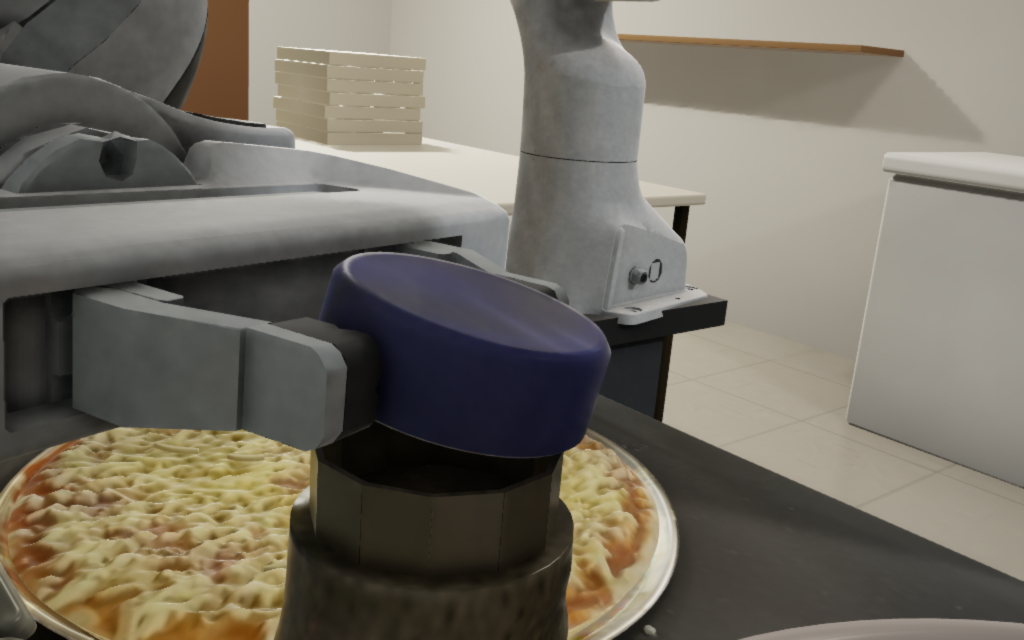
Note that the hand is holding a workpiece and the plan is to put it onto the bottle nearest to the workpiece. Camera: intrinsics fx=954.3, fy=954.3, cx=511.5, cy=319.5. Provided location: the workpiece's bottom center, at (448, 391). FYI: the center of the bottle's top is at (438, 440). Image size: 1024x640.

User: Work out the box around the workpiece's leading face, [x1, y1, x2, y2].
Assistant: [308, 334, 583, 461]
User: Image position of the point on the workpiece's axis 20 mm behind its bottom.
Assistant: (477, 299)
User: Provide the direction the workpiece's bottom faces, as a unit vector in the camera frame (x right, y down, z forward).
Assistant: [-0.29, 0.92, 0.25]
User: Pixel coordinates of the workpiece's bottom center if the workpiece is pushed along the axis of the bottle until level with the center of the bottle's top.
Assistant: (445, 437)
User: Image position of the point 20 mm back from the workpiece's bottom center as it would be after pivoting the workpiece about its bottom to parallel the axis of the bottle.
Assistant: (454, 295)
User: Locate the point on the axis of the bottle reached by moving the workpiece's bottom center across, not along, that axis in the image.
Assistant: (441, 394)
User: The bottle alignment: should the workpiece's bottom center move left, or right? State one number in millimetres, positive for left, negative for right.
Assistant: 1
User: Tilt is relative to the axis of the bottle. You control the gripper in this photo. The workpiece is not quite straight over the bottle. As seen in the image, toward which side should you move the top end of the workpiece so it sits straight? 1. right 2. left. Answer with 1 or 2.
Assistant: 2
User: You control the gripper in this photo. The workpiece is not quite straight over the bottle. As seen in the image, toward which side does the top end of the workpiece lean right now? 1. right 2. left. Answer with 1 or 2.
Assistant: 1
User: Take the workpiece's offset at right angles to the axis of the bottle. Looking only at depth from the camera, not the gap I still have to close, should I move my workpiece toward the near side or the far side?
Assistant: Toward the near side.
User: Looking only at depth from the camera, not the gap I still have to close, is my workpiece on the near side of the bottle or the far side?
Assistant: It's on the far side.
